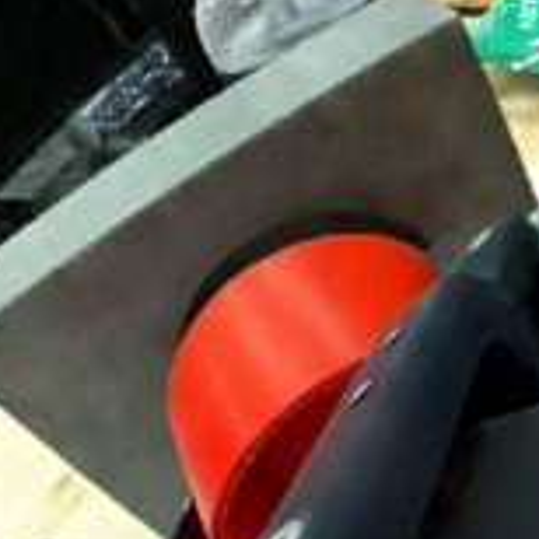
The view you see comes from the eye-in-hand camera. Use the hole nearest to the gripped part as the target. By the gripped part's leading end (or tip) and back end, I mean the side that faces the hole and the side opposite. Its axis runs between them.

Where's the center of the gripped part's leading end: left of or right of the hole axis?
left
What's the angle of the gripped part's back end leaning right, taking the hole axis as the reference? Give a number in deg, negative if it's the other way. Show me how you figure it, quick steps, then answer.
Leading end at [318, 367]
10 mm back along its center line: [338, 400]
If it were straight, that would be at [332, 401]
The difference has a component of 6.2 px right
At about 5.51 px/mm, that's 6.2 / 5.51 = 1.1 mm
Its back end leans asin(1.1 / 10) = 6° that way, so its leading end points left
Answer: 6
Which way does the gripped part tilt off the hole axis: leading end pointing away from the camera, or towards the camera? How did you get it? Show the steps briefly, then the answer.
Leading end at [318, 367]
10 mm back along its center line: [338, 400]
If it were straight, that would be at [332, 401]
The difference has a component of 1.9 px away from the camera
At about 3.91 px/mm, that's 1.9 / 3.91 = 0.5 mm
Its back end leans asin(0.5 / 10) = 3° that way, so its leading end points towards the camera
Answer: towards
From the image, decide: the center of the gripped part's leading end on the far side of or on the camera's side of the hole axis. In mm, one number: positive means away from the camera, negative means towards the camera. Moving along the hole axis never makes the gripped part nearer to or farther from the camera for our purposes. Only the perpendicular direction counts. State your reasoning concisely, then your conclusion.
Leading end at [318, 367], hole at [323, 339]
Gap along the axis ≈ 17.2 mm
Pushed straight in, it lands at [296, 315]
Its miss has a component of 32.7 px towards the camera
Scale that way ≈ 3.68 px/mm
Offset = 32.7 / 3.68 = 8.9 mm
Answer: -8.9
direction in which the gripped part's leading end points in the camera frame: [-0.42, -0.59, 0.69]
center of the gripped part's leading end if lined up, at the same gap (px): [346, 391]
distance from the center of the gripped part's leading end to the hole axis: 9.4 mm
